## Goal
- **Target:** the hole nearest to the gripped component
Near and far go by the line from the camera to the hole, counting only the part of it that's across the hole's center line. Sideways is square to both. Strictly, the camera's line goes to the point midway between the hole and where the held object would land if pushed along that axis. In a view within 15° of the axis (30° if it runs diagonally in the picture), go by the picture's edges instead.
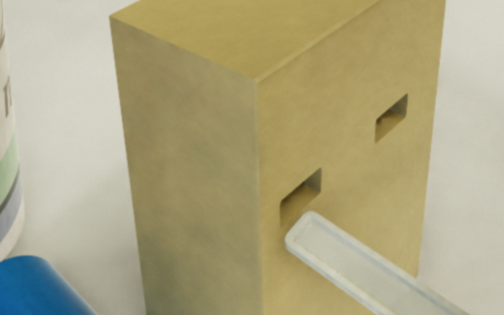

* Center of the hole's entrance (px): [301, 196]
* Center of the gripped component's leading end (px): [295, 226]
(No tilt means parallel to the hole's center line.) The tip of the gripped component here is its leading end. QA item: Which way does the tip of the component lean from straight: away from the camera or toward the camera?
The tip leans 8° toward the camera.
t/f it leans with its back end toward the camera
false
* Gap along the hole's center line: 0.0020 m
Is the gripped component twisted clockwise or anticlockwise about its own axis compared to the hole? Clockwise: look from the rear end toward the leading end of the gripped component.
Anticlockwise
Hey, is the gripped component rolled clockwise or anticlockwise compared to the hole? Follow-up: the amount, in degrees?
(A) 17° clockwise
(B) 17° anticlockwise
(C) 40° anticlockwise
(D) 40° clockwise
B
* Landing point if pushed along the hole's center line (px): [288, 222]
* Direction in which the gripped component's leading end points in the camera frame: [-0.80, -0.47, 0.37]
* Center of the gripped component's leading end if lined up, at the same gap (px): [308, 200]
